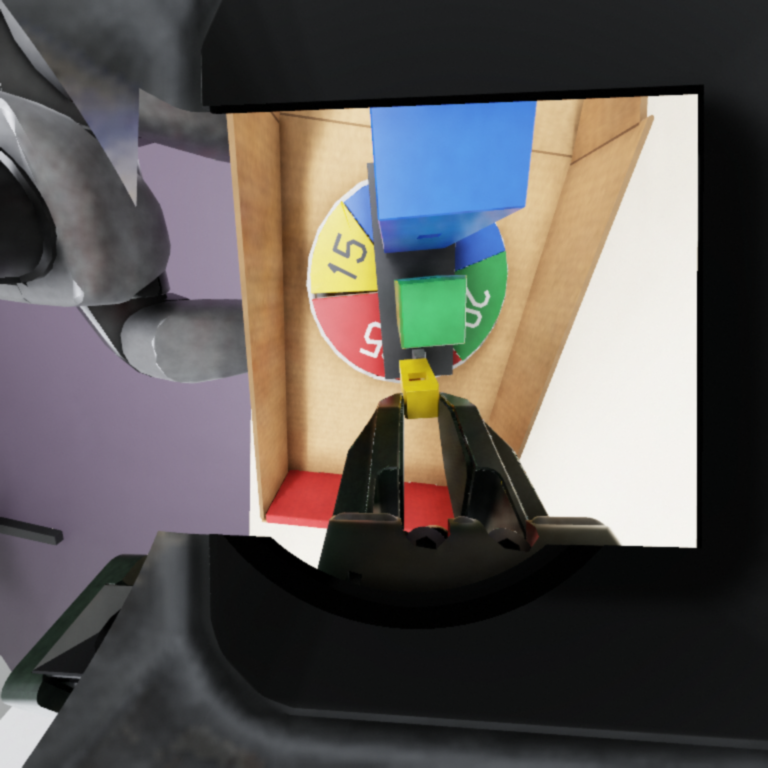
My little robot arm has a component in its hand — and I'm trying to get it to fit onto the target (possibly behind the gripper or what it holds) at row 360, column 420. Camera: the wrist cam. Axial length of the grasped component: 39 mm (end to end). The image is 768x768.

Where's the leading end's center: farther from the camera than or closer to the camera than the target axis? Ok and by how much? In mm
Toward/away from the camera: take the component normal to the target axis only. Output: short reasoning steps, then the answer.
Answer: Leading end at [413, 371], target at [420, 360]
Gap along the axis ≈ 3.4 mm
Pushed straight on, it lands at [412, 369]
Its miss has a component of 6.2 px farther from the camera
Scale that way ≈ 1.77 px/mm
Offset = 6.2 / 1.77 = 3.5 mm
Final answer: Farther, 3.5 mm
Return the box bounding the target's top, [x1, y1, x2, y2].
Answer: [414, 355, 425, 366]
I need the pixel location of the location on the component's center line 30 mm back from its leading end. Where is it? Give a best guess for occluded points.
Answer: [419, 395]
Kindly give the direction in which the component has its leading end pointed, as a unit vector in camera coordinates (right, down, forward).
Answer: [0.01, -0.37, 0.93]
